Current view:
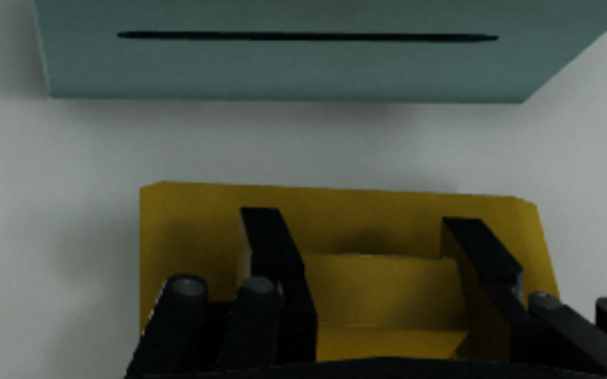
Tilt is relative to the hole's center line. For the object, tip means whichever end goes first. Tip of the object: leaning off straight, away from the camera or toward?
Away

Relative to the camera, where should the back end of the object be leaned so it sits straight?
Away from the camera

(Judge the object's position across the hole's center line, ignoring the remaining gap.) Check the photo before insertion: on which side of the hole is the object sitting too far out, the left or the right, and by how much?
The right, 2.6 mm

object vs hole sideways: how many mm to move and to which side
2.6 mm, left

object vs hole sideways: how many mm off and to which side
2.6 mm, right

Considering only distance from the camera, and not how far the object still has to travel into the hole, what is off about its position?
It is too far from the camera
